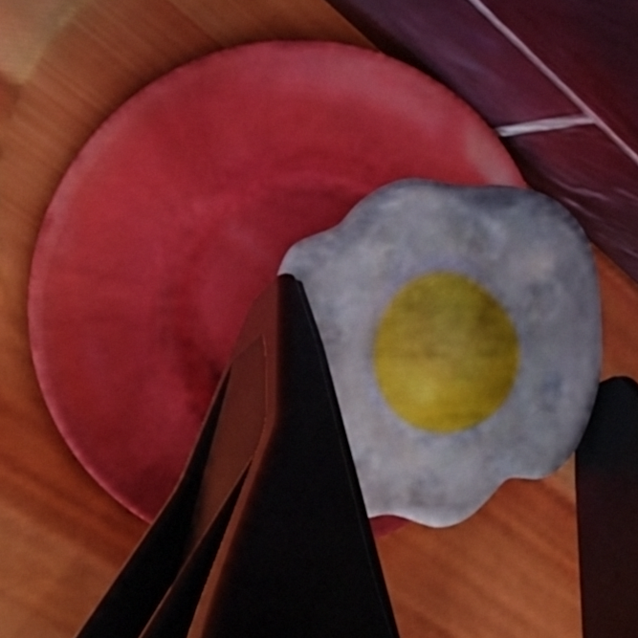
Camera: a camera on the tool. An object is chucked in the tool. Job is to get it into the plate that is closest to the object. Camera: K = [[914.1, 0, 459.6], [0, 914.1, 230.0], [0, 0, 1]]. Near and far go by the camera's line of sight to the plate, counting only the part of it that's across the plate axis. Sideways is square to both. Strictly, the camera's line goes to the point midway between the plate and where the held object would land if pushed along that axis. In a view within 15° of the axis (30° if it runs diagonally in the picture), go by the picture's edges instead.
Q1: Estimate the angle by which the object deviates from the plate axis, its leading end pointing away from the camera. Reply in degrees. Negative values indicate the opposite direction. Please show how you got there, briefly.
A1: If it were straight, the object would be seen about 24° from end-on
It's seen about 25° from end-on
Its tail end leans 25 - 24 = 1° farther from the camera, so its leading end points closer to the camera
Answer: -1
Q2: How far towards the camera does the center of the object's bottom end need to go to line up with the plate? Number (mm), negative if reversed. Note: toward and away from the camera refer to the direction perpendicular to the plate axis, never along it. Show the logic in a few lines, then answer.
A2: Leading end at [433, 347], plate at [323, 304]
Gap along the axis ≈ 34.1 mm
Pushed straight in, it lands at [363, 321]
Its miss has a component of 42.8 px farther from the camera
Scale that way ≈ 5.12 px/mm
Offset = 42.8 / 5.12 = 8.4 mm
Answer: 8.4
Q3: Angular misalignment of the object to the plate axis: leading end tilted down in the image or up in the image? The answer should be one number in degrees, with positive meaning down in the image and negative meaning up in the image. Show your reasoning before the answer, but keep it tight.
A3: Leading end at [433, 347]
10 mm back along its center line: [460, 358]
If it were straight, that would be at [460, 357]
The difference has a component of 1.4 px down in the image
At about 7.0 px/mm, that's 1.4 / 7.0 = 0.2 mm
Its tail end leans asin(0.2 / 10) = 1° that way, so its leading end points up in the image
Answer: -1
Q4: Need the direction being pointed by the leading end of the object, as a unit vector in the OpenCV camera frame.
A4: [-0.41, -0.05, 0.91]
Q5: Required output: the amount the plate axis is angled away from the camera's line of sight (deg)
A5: 17°
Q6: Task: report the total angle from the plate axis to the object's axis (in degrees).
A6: 1°
